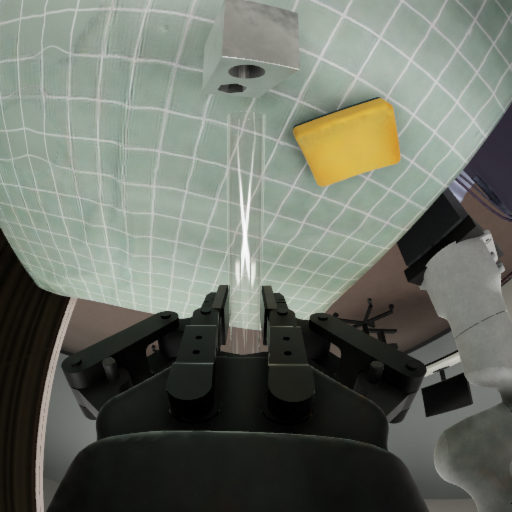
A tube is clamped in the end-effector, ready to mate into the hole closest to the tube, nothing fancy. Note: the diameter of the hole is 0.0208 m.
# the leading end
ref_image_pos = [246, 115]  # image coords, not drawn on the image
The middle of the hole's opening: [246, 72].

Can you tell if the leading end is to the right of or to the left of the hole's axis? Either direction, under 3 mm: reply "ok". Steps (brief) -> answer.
Leading end at [246, 115], hole at [246, 72]
Gap along the axis ≈ 28.5 mm
Pushed straight in, it lands at [247, 67]
Its miss has a component of 0.6 px to the right
Scale that way ≈ 1.83 px/mm
Offset = 0.6 / 1.83 = 0.3 mm
So: ok

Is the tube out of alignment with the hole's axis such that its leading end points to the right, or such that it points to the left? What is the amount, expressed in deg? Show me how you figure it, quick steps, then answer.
Leading end at [246, 115]
50 mm back along its center line: [245, 207]
If it were straight, that would be at [245, 207]
The difference has a component of 0.4 px to the left
At about 1.86 px/mm, that's 0.4 / 1.86 = 0.2 mm
Its back end leans asin(0.2 / 50) = 0° that way
So: 0°

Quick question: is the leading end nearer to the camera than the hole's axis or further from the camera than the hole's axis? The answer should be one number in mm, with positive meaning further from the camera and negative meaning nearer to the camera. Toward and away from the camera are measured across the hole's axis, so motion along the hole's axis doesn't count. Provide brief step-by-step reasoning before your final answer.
Leading end at [246, 115], hole at [246, 72]
Gap along the axis ≈ 28.5 mm
Pushed straight in, it lands at [247, 67]
Its miss has a component of 4.2 px nearer to the camera
Scale that way ≈ 0.69 px/mm
Offset = 4.2 / 0.69 = 6.1 mm
So: -6.1

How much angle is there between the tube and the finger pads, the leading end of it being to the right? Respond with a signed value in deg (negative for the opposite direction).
0

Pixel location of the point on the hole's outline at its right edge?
[265, 72]

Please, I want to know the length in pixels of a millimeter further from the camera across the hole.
0.7

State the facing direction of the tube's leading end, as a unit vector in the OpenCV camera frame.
[0.02, -0.94, -0.33]

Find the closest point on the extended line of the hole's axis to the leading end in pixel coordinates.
[245, 117]
